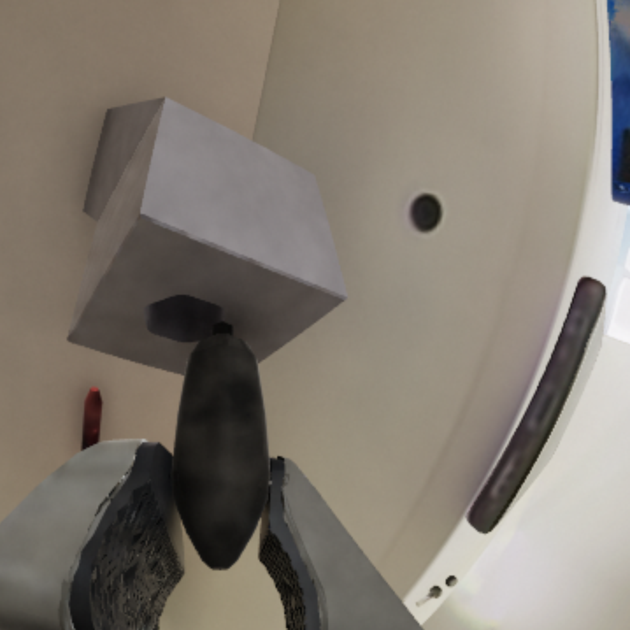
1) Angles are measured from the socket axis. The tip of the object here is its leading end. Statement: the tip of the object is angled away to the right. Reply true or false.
true
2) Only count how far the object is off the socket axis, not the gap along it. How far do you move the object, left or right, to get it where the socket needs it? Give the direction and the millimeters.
9.4 mm left
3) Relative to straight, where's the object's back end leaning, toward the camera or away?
It's leaning toward the camera.
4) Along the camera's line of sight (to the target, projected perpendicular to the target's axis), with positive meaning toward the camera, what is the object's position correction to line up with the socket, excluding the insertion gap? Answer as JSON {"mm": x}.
{"mm": 2.1}
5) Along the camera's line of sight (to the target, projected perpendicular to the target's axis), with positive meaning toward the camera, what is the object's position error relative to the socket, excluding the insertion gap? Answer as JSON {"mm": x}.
{"mm": -2.1}
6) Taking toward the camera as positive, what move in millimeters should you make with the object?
2.1 mm
